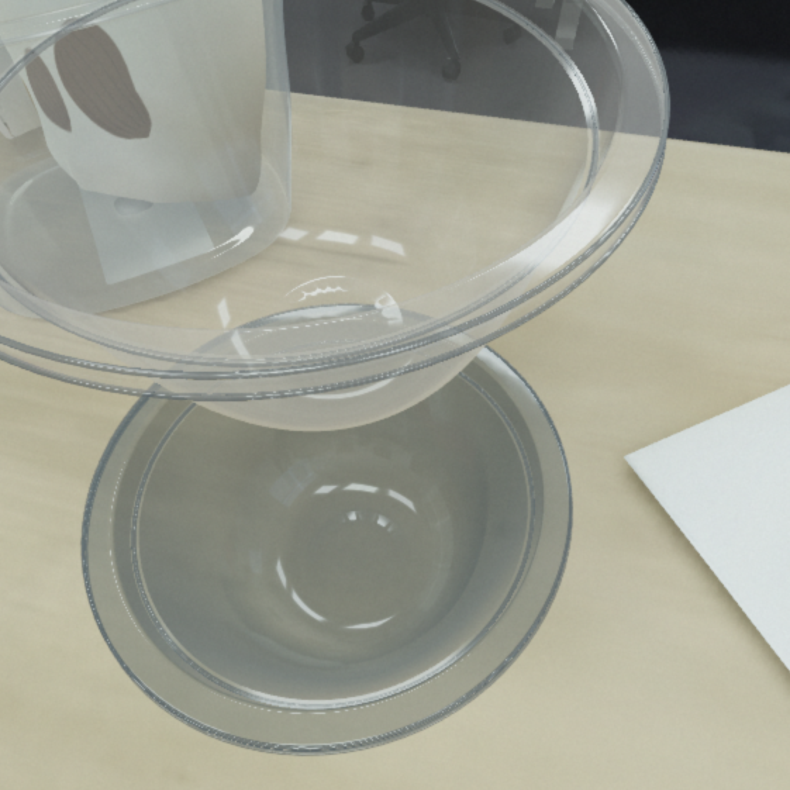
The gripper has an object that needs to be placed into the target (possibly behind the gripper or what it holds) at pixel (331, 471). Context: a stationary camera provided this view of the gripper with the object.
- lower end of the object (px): [334, 329]
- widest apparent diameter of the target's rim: 439 px
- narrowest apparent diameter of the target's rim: 381 px
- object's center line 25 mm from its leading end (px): [315, 238]
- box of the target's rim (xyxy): [112, 319, 543, 709]
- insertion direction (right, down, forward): [0.01, 0.53, 0.85]
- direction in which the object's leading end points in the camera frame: [0.00, 0.44, 0.90]
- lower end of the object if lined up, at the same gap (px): [324, 450]
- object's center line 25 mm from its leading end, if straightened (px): [314, 229]
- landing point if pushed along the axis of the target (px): [339, 355]
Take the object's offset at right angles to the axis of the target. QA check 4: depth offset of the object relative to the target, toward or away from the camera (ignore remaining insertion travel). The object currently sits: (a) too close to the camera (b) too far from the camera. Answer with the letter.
b
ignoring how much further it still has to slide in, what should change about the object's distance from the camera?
make it closer
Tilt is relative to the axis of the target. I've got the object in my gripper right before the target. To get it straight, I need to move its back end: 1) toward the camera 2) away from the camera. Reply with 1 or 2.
2
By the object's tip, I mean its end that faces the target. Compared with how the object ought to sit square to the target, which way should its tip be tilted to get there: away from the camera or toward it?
Toward it
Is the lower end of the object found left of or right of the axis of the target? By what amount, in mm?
8 mm right
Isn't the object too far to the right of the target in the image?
Yes
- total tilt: 5°
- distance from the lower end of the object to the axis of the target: 31 mm
